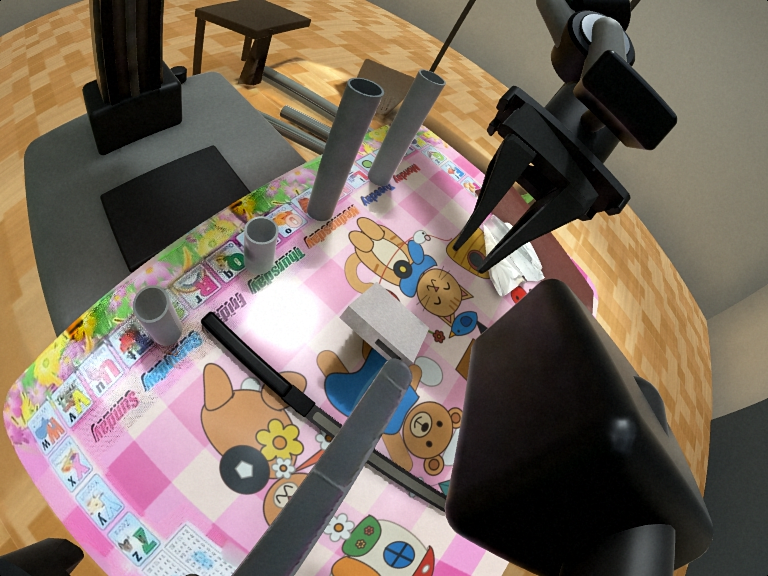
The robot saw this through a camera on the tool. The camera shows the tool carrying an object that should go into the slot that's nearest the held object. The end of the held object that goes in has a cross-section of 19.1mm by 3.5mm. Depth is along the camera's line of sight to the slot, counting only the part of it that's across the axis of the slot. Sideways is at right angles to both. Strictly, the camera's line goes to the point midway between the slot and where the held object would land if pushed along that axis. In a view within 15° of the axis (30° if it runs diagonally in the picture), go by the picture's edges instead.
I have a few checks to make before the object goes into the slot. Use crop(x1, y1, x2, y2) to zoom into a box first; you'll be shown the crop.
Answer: crop(350, 310, 490, 450)
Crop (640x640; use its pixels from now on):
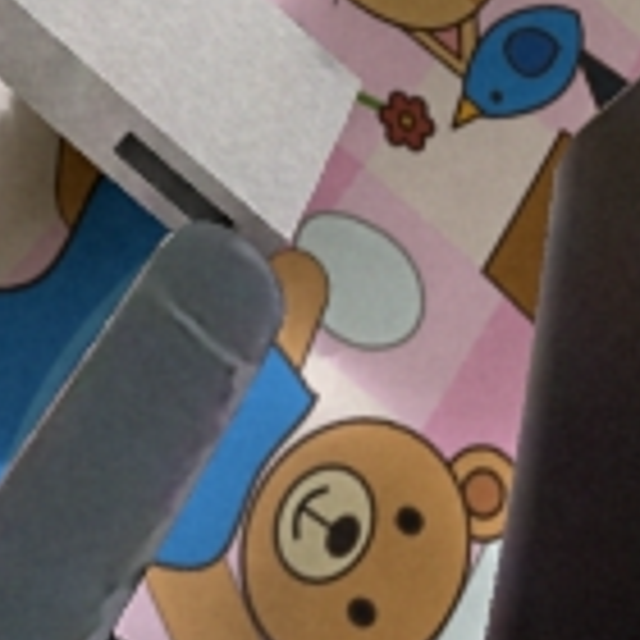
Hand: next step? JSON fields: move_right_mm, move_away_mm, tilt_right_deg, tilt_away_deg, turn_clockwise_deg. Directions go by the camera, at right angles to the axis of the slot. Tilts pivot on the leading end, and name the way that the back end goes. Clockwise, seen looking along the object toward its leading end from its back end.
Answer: {"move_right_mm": -11.7, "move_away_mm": -0.9, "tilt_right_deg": 2, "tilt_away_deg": -14, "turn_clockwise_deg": -2}
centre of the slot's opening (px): (176, 189)
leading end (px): (244, 249)
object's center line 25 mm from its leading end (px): (165, 381)
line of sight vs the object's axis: 48 degrees
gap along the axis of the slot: 3.0 mm
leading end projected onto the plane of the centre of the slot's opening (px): (250, 238)
